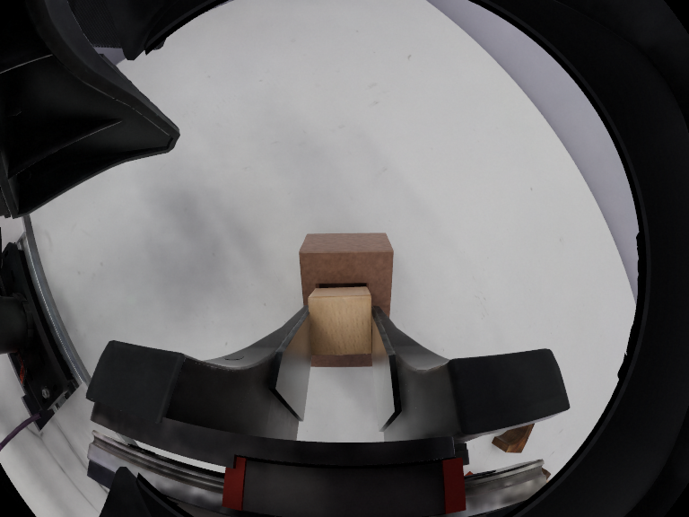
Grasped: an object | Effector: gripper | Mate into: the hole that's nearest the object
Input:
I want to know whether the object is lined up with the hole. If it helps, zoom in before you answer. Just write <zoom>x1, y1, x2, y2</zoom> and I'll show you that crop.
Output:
<zoom>270, 240, 390, 360</zoom>
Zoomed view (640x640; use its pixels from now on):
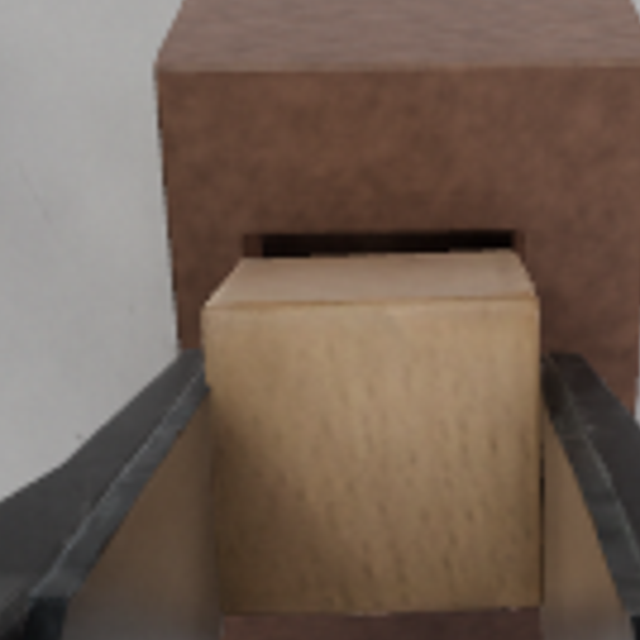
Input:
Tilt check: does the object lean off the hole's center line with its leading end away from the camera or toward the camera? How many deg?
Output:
away, 20°
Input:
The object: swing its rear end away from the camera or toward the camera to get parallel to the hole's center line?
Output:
away
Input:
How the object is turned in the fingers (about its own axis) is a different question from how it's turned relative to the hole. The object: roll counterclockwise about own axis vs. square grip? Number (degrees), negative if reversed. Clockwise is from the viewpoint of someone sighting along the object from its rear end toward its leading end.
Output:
1
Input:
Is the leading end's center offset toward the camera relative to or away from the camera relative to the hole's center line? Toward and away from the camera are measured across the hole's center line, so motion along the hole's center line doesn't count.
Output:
toward
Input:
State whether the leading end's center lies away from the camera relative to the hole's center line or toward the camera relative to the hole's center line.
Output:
toward
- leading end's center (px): (383, 388)
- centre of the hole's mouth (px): (385, 352)
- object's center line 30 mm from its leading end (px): (375, 462)
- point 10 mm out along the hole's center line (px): (384, 398)
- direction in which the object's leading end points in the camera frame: [0.02, -0.04, 1.00]
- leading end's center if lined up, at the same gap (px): (383, 403)
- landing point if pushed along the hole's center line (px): (384, 337)
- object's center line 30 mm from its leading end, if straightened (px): (377, 560)
